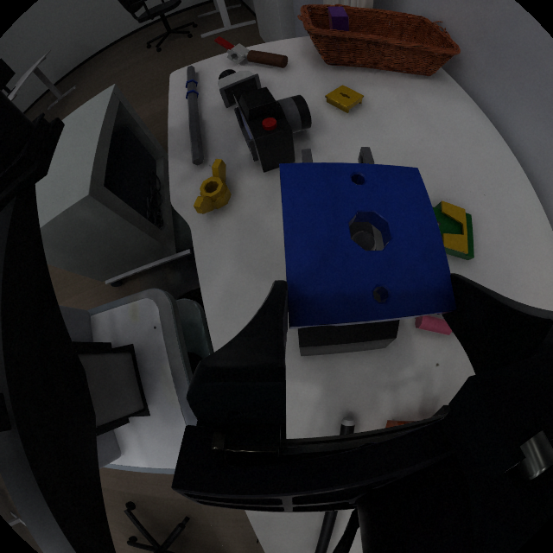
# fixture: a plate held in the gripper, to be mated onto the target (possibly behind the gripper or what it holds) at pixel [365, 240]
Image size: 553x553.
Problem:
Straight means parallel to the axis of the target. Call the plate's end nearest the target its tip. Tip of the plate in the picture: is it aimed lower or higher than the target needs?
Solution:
lower
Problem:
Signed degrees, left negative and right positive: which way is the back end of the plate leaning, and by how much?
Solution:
+4°
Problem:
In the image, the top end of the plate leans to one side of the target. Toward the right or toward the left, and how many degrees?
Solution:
Toward the right, 4°
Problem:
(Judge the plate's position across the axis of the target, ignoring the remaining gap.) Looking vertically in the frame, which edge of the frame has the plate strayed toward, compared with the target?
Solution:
The bottom edge
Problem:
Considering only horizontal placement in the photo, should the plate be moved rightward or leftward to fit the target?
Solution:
It should be moved rightward.
